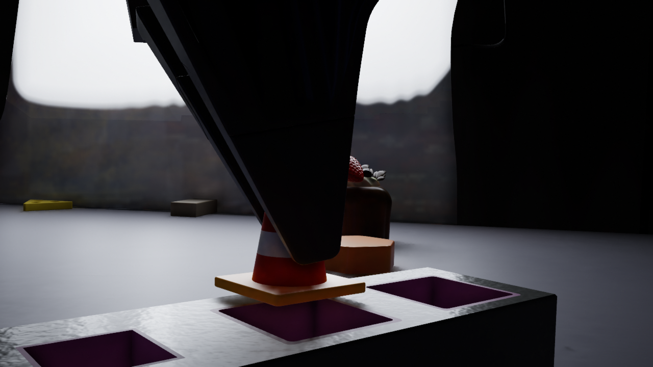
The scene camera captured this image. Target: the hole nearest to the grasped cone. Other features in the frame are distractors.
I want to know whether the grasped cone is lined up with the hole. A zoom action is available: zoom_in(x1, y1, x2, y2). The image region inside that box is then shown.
zoom_in(140, 77, 430, 367)
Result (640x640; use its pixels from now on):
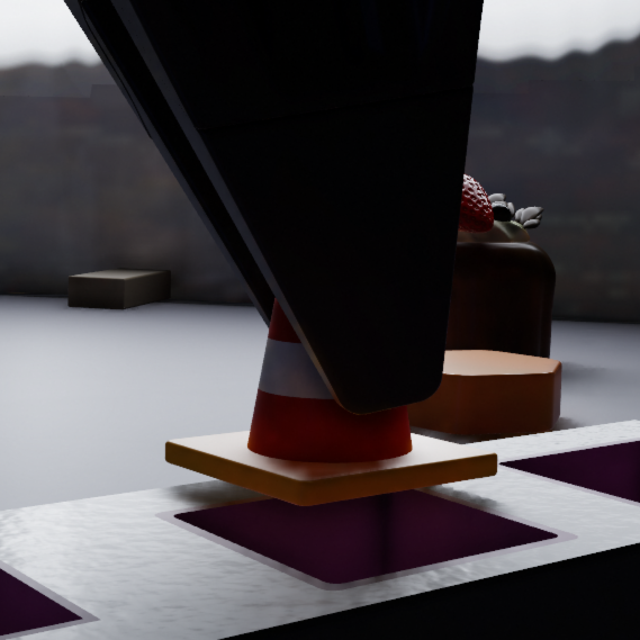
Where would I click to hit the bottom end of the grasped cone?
(329, 468)
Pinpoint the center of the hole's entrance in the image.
(363, 525)
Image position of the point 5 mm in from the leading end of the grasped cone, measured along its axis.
(330, 425)
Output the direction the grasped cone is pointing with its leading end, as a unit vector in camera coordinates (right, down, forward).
[-0.02, 1.00, 0.03]
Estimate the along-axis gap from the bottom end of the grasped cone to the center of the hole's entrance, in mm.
2.3
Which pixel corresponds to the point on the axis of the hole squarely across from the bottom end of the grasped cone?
(363, 503)
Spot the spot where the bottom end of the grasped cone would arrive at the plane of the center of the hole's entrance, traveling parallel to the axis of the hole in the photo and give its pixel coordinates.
(329, 488)
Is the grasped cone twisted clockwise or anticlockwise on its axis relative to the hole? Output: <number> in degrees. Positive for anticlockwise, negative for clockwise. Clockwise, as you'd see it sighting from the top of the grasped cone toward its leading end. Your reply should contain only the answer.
1
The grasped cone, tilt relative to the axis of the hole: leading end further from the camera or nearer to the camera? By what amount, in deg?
1° nearer
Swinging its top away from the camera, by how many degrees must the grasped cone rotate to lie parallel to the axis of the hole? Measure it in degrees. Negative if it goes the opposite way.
-1
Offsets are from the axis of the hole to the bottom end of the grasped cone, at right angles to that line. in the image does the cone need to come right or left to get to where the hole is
right
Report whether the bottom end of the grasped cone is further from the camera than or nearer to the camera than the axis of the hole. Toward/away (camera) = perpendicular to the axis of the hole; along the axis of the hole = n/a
Further
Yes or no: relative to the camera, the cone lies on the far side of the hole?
Yes
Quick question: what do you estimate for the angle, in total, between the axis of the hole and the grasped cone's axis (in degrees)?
1
